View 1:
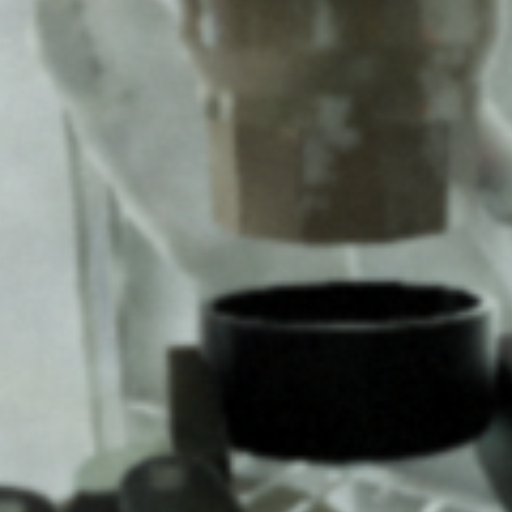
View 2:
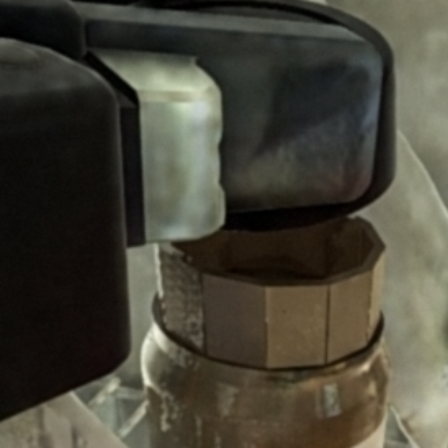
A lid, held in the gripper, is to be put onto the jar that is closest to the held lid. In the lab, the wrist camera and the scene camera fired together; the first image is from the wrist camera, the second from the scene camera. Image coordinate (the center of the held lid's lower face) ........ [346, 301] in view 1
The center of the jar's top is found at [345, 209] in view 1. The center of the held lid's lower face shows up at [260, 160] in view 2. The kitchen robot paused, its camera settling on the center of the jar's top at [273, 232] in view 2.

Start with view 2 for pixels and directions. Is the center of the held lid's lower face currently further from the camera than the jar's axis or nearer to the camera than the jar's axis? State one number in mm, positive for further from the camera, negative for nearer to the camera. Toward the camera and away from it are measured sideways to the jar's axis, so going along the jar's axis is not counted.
-1.6
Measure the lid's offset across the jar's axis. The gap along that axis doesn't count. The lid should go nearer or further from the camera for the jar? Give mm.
Further, 1.6 mm.
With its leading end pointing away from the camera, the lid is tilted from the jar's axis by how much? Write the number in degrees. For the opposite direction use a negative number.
6
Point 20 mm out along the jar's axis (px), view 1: [346, 336]
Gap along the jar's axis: 13.4 mm
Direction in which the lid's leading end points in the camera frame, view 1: [-0.04, -0.99, -0.15]
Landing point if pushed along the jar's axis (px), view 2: [260, 235]
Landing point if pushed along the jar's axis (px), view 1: [345, 214]
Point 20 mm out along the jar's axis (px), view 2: [273, 118]
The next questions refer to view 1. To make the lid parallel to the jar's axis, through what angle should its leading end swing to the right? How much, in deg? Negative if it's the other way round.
0
